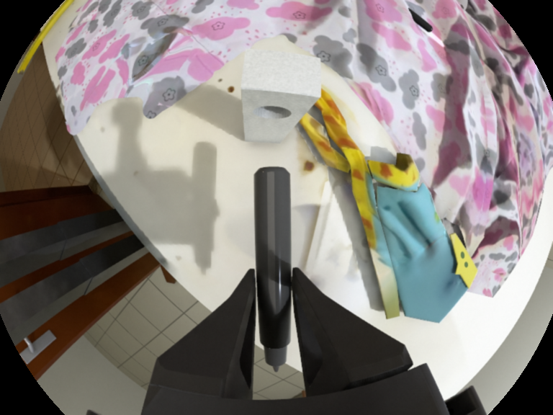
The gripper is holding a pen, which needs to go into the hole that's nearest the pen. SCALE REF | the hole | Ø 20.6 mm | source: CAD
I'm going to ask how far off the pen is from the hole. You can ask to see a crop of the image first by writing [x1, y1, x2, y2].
[110, 50, 400, 340]
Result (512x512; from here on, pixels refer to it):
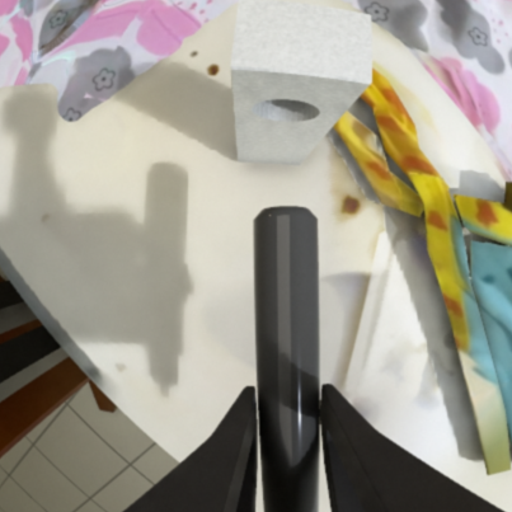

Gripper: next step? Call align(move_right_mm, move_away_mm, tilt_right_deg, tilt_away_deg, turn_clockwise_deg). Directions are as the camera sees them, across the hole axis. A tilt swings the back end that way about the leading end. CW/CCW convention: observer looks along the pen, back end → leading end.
align(-1.5, -0.3, -4, 6, 0)

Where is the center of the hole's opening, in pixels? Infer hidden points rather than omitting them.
(285, 111)

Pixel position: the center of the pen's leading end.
(285, 210)

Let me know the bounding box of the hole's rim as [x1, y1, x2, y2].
[251, 99, 319, 121]

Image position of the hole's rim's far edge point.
(285, 121)

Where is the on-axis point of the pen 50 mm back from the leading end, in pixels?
(288, 376)

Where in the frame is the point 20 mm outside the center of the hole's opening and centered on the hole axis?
(282, 174)

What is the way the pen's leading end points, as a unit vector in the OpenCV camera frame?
[-0.02, -1.00, -0.02]

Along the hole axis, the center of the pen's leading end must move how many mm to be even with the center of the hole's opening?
30.7 mm

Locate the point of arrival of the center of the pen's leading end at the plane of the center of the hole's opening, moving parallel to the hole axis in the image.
(290, 112)
